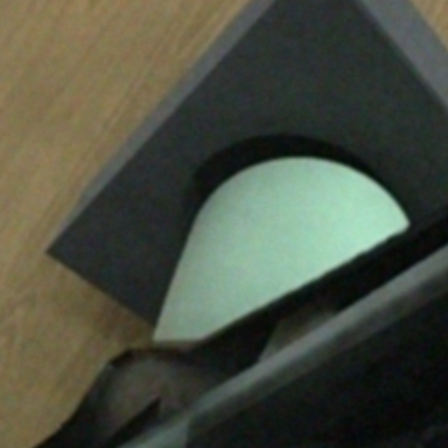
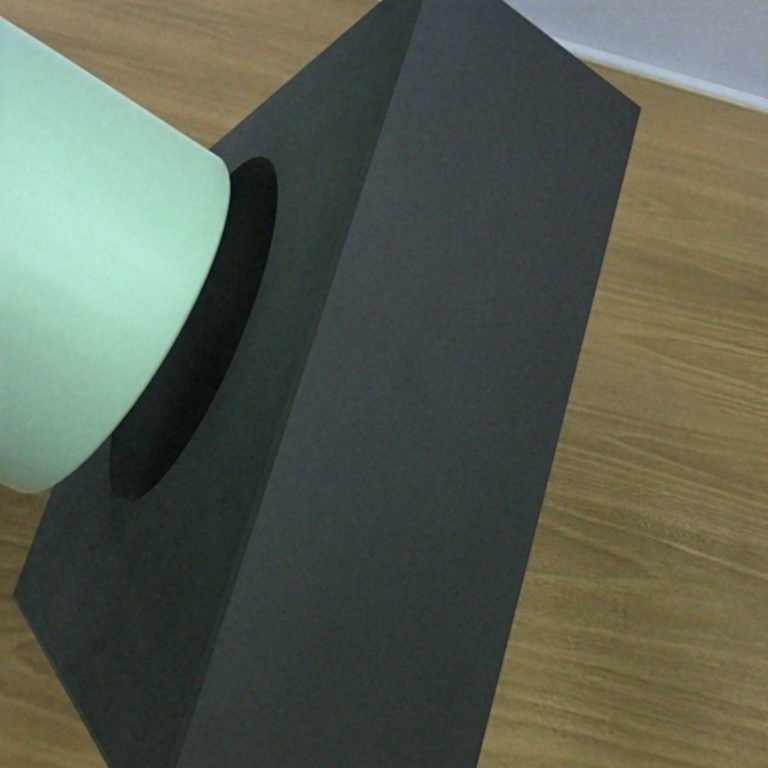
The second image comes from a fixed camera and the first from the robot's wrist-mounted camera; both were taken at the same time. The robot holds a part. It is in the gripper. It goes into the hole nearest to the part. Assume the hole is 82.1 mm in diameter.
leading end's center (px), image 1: (299,266)
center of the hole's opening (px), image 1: (286,236)
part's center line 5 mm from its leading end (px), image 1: (298,274)
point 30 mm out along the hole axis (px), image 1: (275,293)
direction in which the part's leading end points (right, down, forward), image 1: [0.14, -0.61, 0.78]
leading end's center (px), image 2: (114,316)
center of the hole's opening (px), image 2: (184,324)
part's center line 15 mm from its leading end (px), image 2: (46,278)
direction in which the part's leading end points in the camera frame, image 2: [0.71, 0.44, 0.55]
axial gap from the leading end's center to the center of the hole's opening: 15.2 mm
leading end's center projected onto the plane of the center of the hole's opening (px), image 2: (183,343)
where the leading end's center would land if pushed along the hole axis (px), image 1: (304,239)

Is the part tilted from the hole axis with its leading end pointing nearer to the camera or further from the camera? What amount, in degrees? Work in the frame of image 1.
9 degrees further

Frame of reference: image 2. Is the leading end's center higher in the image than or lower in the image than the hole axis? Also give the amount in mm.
4.0 mm lower
